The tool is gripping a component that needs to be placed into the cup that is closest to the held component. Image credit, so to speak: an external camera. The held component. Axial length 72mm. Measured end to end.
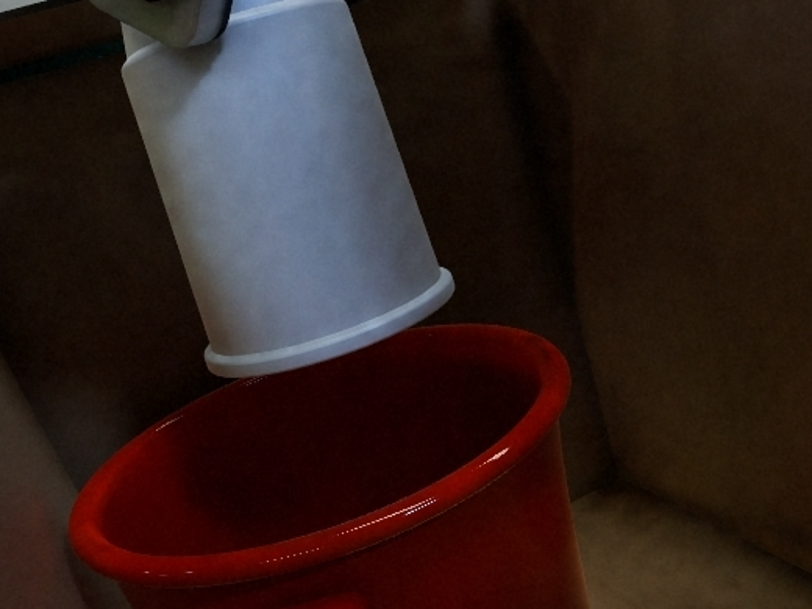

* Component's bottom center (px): (334, 329)
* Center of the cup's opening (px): (318, 417)
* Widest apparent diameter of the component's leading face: 259 px
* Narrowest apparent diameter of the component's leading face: 60 px
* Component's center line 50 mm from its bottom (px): (239, 49)
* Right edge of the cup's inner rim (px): (531, 345)
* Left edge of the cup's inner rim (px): (92, 494)
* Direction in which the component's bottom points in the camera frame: [0.29, 0.93, 0.22]
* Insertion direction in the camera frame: [0.28, 0.93, 0.24]
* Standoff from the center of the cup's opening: 14.3 mm
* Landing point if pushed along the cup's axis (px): (357, 402)
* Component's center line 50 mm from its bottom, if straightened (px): (243, 47)
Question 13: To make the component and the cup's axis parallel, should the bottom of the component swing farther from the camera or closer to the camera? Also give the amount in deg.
Farther, 1 deg
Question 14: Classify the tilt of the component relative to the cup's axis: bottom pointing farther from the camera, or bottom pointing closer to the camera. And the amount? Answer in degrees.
Closer, 1 deg
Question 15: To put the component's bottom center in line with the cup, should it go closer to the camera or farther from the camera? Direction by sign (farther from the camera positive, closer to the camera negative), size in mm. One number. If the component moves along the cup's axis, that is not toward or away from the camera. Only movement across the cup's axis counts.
-1.1
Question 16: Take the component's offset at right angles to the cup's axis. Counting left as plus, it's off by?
-7.6 mm
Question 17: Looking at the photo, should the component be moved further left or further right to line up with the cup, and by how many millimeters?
Further left, 7.6 mm
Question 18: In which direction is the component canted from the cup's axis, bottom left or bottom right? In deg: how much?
Right, 1 deg
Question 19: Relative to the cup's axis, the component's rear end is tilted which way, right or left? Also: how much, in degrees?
Left, 1 deg
